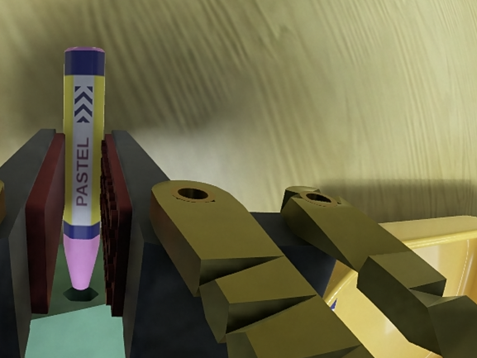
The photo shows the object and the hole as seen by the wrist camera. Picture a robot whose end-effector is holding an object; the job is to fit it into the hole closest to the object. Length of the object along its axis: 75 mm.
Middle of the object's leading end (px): (80, 287)
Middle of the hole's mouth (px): (80, 293)
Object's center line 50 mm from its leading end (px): (83, 134)
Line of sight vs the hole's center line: 63°
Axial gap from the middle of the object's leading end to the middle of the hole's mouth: 4.1 mm
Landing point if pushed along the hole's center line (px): (80, 297)
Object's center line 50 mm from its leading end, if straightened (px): (81, 133)
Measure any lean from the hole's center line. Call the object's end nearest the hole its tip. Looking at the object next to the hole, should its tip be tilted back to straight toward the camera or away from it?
Its tip should be tilted back toward the camera.
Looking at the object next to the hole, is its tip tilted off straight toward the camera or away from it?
Its tip is tilted off away from the camera.
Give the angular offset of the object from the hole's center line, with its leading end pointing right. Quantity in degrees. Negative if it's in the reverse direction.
-1
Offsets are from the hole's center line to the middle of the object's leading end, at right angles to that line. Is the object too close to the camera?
Yes.
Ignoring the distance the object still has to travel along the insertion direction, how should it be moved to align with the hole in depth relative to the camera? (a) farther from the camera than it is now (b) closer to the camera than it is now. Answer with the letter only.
a
